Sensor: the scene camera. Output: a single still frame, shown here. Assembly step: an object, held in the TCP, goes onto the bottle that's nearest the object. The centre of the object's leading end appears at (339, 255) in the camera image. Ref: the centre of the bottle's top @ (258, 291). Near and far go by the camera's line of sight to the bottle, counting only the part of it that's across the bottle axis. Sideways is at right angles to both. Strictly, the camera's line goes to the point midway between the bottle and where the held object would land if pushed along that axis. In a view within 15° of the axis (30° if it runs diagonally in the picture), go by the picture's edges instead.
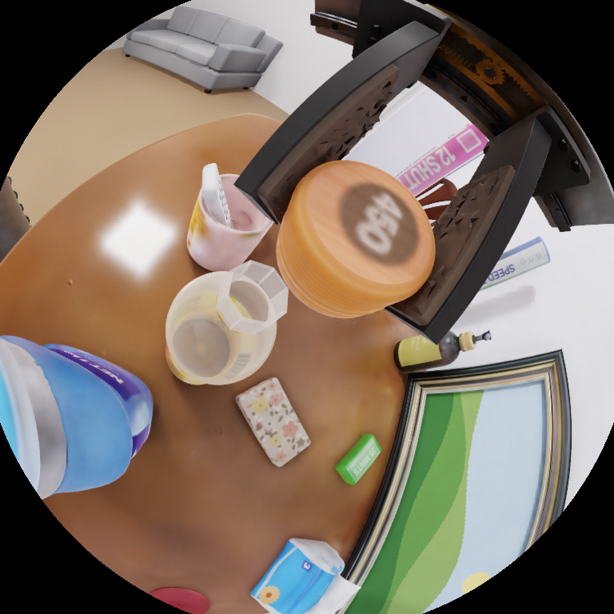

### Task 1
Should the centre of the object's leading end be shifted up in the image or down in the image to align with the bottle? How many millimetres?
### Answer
up, 6.4 mm
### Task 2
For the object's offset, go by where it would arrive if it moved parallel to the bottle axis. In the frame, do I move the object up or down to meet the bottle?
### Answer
up
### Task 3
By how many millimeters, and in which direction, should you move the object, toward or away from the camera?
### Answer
1.6 mm toward the camera
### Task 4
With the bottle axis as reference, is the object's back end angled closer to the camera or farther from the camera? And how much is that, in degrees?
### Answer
closer, 21 deg
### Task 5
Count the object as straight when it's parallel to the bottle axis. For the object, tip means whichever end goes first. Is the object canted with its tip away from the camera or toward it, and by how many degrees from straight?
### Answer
Tip away from the camera, 21°
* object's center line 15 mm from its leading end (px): (368, 226)
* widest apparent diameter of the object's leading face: 125 px
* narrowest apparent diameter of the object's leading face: 106 px
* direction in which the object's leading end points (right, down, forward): [-0.24, 0.18, 0.96]
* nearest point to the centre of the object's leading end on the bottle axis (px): (320, 237)
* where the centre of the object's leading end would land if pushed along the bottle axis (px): (272, 302)
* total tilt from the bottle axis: 23 deg
